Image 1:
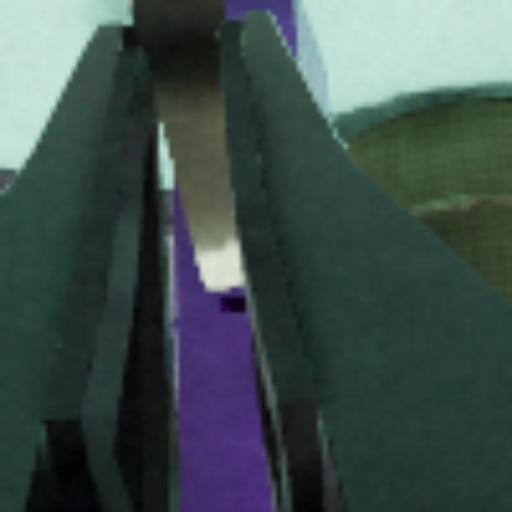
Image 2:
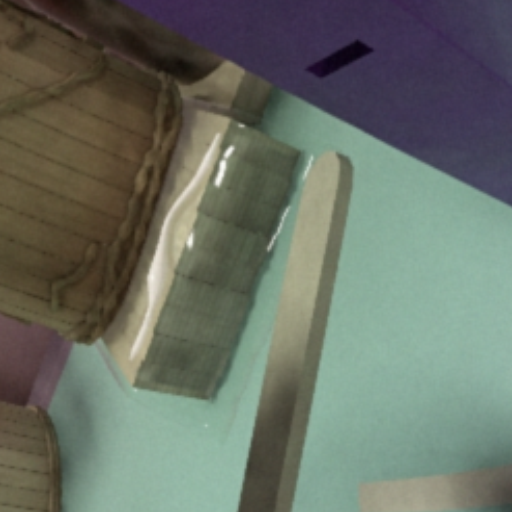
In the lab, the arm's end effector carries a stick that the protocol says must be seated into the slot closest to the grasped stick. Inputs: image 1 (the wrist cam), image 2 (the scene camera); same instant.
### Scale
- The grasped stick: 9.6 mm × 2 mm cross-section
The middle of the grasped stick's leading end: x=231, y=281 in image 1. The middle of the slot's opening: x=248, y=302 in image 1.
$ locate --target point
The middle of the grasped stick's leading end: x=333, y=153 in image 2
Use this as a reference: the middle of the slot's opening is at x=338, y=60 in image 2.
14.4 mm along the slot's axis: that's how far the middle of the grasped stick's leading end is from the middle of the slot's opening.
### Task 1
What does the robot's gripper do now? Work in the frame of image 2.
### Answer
Tilt the stick's back end 7 degrees right and 6 degrees toward the camera, pivoting on its leading end. Twist it 13 degrees clockwise, as seen from its back end. Then slide it straight in.

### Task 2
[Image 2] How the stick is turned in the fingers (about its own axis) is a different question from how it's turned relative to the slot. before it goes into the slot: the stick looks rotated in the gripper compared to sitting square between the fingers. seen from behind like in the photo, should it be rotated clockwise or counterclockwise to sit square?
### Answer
clockwise

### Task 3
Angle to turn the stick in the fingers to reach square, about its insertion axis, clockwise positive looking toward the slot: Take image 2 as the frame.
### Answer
+10°
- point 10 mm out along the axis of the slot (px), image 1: x=237, y=288
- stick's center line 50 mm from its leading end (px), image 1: x=212, y=186
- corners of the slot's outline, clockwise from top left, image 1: x=220, y=297, x=276, y=291, x=277, y=308, x=220, y=313
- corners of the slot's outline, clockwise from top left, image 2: x=304, y=69, x=358, y=39, x=374, y=50, x=321, y=78
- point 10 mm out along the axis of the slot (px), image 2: x=333, y=123
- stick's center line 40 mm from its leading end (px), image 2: x=271, y=469
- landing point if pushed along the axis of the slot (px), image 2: x=340, y=60
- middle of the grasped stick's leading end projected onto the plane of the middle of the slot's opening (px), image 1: x=247, y=302

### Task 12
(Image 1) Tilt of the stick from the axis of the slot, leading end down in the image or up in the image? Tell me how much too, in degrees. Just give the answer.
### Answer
up, 1 degree

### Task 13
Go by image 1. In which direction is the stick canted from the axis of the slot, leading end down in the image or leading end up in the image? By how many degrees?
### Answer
up, 1 degree
